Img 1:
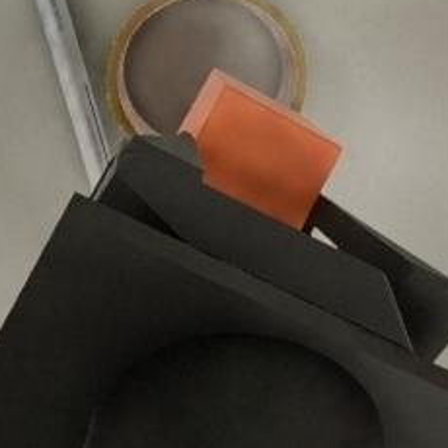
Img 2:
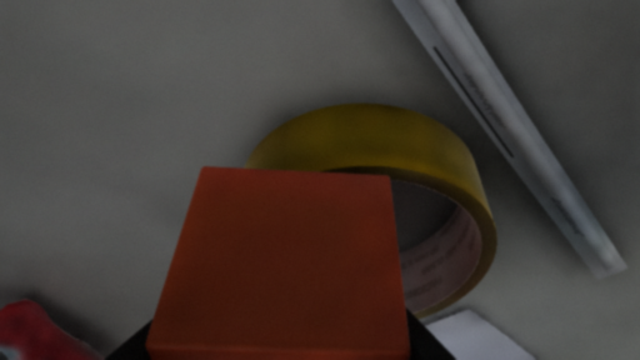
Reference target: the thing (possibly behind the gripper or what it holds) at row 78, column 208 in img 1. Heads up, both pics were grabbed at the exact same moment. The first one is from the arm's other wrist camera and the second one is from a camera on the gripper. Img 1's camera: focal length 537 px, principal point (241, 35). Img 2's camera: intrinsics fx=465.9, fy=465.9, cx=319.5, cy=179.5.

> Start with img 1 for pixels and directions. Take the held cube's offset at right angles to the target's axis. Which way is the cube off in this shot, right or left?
It's off to the right.

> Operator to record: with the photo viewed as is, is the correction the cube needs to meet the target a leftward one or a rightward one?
Leftward

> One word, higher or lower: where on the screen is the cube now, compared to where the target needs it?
lower
